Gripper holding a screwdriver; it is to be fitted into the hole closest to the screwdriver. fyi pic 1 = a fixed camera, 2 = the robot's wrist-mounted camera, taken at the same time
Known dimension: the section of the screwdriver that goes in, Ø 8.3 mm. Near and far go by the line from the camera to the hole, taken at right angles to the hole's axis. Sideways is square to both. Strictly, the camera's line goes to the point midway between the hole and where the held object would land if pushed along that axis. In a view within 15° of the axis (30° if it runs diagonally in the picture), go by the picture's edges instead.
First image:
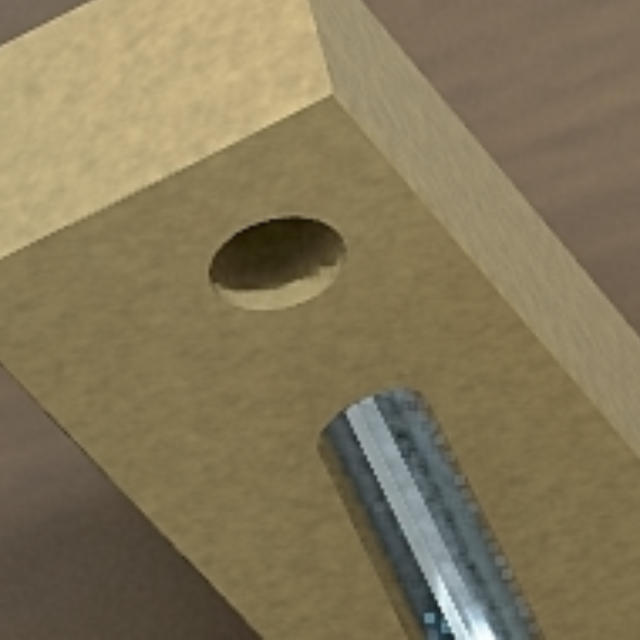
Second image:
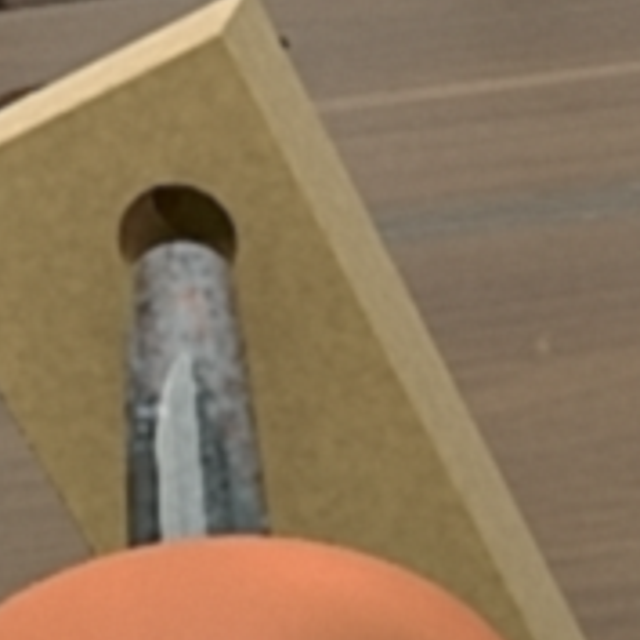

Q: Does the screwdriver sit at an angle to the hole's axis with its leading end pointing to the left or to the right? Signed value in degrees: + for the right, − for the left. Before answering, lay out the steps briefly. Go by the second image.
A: Leading end at (180, 293)
30 mm back along its center line: (200, 549)
If it were straight, that would be at (93, 484)
The difference has a component of 125.7 px to the right
At about 17.66 px/mm, that's 125.7 / 17.66 = 7.1 mm
Its rear end leans asin(7.1 / 30) = 14° that way, so its leading end points to the left
Answer: -14
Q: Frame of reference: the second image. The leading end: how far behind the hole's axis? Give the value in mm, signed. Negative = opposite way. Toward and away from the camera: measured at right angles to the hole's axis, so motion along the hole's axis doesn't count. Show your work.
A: The second image: leading end at (180, 293), hole at (177, 241)
The first image: leading end at (372, 423), hole at (277, 263)
Let g be the gap along the axis, d the offset away from the second image's camera, and s the offset to the right in the second image
s ≈ 1.9 mm
In the second image it looks 3.2 mm out along the axis: 0.37 g + 0.93 d - 0.02 s = 3.2
In the first image it looks 12.2 mm out along the axis: 0.77 g + 0.52 d + 0.36 s = 12.2
Solving: g = 17.2 mm, d = -3.4 mm
Answer: -3.4
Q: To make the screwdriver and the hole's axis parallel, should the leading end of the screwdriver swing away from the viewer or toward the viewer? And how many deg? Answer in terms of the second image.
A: Away, 3 deg
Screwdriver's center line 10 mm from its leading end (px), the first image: (429, 541)
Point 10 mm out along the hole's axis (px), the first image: (306, 372)
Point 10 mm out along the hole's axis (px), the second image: (155, 285)
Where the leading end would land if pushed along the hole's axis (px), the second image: (215, 216)
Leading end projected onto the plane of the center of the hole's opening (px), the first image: (322, 236)
